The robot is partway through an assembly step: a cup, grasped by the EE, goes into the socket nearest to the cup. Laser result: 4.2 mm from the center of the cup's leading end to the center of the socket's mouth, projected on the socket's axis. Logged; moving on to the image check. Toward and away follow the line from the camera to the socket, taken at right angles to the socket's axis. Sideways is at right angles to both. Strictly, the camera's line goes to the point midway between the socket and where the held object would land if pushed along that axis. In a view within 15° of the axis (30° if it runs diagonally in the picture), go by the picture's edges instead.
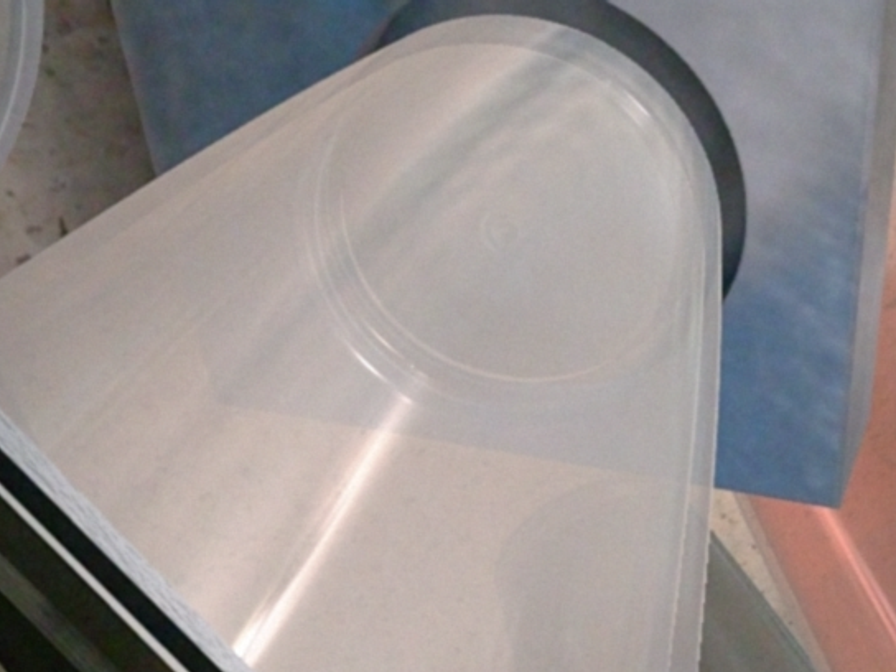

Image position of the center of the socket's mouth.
[525, 199]

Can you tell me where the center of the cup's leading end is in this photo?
[511, 221]

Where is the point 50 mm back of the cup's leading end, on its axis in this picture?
[400, 408]

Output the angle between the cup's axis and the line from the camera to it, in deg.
28.6 degrees

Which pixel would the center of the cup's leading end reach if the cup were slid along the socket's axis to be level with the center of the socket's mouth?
[521, 208]

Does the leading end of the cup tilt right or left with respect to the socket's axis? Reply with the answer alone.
left

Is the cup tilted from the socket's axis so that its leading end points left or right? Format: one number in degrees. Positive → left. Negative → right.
3.5

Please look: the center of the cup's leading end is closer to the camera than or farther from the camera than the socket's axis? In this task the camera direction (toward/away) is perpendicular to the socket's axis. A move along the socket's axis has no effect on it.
farther

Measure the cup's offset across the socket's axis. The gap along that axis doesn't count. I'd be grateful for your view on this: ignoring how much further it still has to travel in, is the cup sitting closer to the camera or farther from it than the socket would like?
farther

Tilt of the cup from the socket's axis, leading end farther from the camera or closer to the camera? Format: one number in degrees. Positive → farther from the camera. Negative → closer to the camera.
7.1

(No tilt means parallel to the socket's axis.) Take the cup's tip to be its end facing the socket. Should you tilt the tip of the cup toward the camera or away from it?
toward
